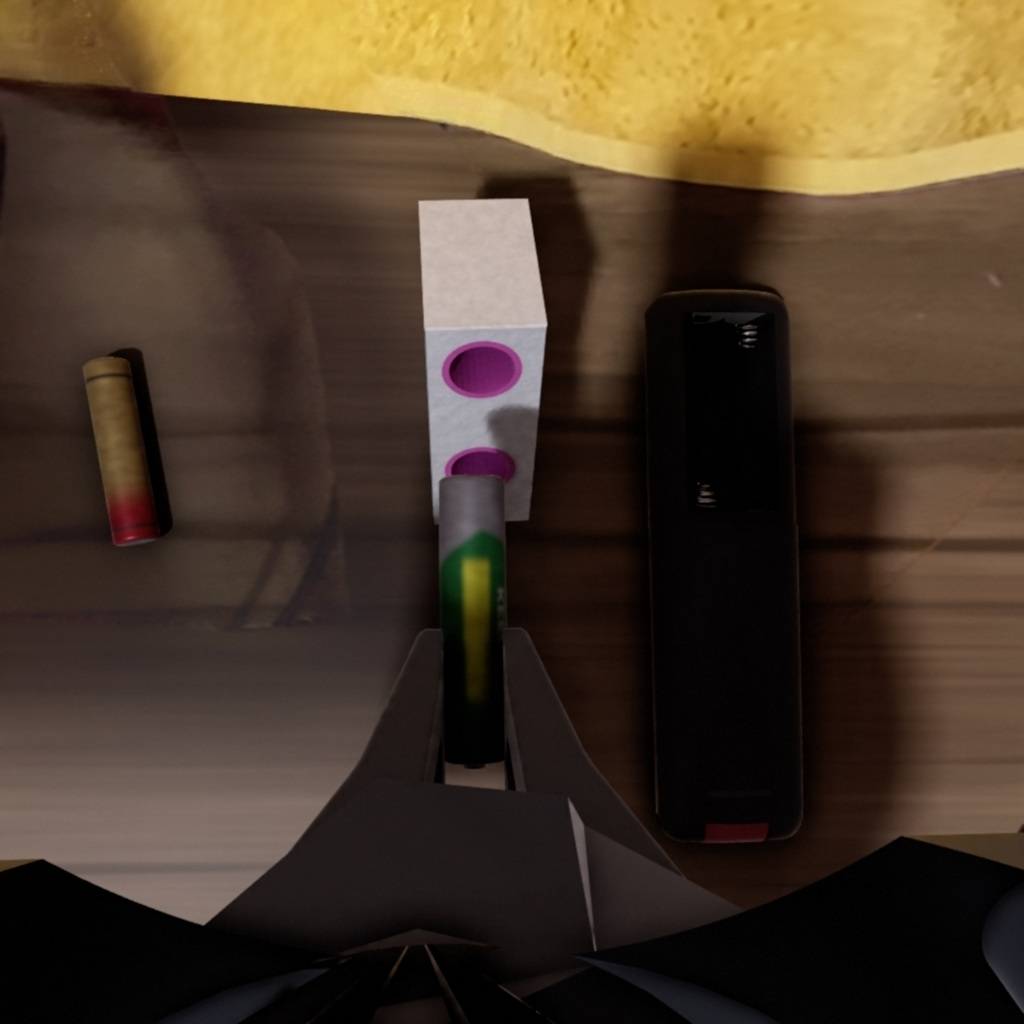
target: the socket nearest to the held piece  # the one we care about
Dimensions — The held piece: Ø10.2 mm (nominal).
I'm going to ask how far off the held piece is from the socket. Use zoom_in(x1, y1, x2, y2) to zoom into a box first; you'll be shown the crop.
zoom_in(170, 150, 790, 770)
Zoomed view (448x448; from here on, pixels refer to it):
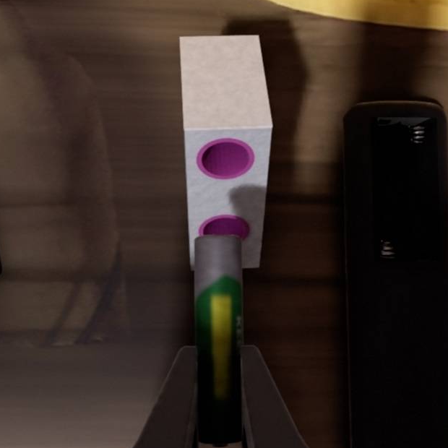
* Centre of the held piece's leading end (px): (217, 236)
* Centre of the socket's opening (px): (225, 159)
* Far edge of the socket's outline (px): (226, 176)
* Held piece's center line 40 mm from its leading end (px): (220, 424)
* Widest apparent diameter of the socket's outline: 48 px
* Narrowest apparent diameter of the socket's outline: 34 px
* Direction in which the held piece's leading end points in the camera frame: [-0.02, -1.00, 0.09]
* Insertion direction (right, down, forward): [-0.09, -0.81, 0.58]
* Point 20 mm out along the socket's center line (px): (231, 222)
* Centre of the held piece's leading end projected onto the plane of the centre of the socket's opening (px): (210, 144)
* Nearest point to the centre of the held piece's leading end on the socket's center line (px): (234, 250)
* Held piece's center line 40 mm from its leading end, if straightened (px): (231, 409)
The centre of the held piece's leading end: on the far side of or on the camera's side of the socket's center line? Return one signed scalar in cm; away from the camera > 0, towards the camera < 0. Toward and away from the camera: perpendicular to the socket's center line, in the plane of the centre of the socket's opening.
-0.5
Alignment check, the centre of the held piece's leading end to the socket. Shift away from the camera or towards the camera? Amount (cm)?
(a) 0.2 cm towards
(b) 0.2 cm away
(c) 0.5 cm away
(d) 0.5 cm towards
c
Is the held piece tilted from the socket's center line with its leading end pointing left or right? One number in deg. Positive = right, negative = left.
4
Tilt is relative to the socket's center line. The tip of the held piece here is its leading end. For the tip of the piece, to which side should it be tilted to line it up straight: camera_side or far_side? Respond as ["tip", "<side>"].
["tip", "far_side"]
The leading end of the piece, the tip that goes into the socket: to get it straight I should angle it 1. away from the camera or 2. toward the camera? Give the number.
1
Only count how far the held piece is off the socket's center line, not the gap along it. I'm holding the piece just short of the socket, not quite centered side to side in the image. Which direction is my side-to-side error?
Leftward.
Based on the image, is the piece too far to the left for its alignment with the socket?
Yes
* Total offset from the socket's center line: 0.6 cm
